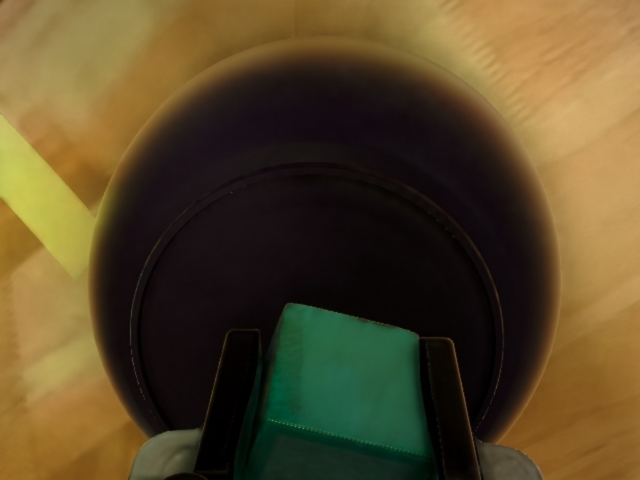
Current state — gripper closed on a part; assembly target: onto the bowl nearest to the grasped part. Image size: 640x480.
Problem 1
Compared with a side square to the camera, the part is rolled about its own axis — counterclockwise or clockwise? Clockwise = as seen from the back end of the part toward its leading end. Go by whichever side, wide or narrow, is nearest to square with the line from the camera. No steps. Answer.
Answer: clockwise

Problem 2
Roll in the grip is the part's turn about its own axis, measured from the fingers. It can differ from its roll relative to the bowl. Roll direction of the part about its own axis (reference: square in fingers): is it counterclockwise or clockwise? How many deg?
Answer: clockwise, 16 degrees

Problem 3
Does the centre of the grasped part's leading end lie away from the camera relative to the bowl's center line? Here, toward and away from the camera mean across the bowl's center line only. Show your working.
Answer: Leading end at (338, 351), bowl at (314, 349)
Gap along the axis ≈ 23.7 mm
Pushed straight on, it lands at (340, 312)
Its miss has a component of 39.4 px toward the camera
Scale that way ≈ 3.3 px/mm
Offset = 39.4 / 3.3 = 11.9 mm
So: no

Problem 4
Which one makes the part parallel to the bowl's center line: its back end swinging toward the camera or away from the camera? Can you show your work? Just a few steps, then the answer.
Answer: Leading end at (338, 351)
30 mm back along its center line: (334, 461)
If it were straight, that would be at (334, 423)
The difference has a component of 42.6 px away from the camera
At about 4.46 px/mm, that's 42.6 / 4.46 = 9.6 mm
Its back end leans asin(9.6 / 30) = 19° that way, so its leading end points toward the camera
So: toward

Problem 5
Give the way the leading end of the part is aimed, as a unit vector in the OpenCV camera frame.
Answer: [0.06, -0.57, 0.82]

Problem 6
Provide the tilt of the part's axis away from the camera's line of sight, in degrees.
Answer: 45 degrees

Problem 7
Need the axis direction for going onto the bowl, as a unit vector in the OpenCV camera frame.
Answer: [0.05, -0.28, 0.96]
